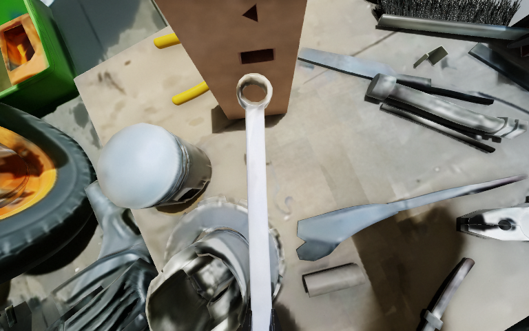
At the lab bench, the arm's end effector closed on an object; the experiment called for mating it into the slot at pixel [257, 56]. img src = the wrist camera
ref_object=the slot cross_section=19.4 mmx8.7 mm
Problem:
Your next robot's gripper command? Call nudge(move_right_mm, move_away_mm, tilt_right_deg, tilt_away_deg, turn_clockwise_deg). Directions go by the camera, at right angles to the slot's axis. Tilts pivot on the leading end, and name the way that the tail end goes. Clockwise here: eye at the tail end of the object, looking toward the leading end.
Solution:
nudge(2.6, 13.7, 4, -3, -11)
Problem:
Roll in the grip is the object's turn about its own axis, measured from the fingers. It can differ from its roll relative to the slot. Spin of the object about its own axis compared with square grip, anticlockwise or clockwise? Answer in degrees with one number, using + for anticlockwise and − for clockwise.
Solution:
-8
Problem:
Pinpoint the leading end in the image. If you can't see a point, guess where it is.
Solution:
(254, 76)
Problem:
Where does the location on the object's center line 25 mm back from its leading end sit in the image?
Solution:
(255, 127)
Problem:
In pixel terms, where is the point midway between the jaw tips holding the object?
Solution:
(261, 307)
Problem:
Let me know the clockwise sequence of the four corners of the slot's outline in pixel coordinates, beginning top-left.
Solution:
(238, 52), (273, 48), (273, 60), (241, 64)
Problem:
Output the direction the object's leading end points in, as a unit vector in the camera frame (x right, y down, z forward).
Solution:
[-0.03, -1.00, 0.09]
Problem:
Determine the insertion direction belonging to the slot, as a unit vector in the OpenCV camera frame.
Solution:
[-0.10, -0.98, 0.15]
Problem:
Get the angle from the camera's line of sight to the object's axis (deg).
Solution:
57
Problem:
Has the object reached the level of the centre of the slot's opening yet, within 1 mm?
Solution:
no
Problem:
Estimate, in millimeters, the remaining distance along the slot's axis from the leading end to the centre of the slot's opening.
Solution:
22.5 mm
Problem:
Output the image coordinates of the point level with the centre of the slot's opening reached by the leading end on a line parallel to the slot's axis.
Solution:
(250, 35)
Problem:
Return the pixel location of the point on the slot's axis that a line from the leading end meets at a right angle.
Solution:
(260, 92)
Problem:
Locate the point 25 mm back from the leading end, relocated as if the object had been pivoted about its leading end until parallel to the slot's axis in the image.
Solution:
(258, 126)
